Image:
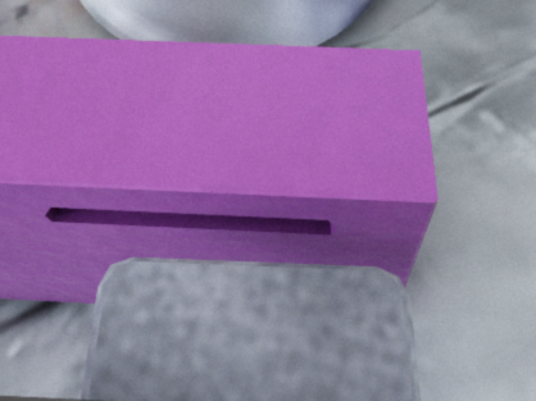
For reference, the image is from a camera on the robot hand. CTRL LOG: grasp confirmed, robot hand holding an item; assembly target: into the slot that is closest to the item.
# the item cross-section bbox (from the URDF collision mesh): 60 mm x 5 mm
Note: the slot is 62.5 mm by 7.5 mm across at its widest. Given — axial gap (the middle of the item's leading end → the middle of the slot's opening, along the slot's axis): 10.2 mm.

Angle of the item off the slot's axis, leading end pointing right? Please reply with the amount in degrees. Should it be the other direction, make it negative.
-1

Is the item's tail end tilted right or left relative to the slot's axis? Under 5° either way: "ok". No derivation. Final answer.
ok

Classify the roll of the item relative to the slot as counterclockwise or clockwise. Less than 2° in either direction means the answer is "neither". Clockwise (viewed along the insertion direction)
neither

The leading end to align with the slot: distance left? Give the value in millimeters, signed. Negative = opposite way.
+13.7

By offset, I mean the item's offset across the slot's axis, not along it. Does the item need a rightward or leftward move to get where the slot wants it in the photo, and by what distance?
Leftward, 13.7 mm

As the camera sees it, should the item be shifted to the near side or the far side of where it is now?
the far side

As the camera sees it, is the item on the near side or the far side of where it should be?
the near side

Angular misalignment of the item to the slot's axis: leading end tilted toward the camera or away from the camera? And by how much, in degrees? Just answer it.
away, 2°

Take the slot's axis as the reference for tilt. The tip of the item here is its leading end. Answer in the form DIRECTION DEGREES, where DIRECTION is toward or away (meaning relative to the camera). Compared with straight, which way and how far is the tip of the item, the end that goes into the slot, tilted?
away 2
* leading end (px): (253, 261)
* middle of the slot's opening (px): (189, 221)
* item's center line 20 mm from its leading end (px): (250, 374)
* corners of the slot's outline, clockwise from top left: (40, 206), (336, 220), (334, 235), (47, 221)
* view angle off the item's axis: 68°
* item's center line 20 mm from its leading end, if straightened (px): (249, 374)
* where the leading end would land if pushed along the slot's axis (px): (255, 211)
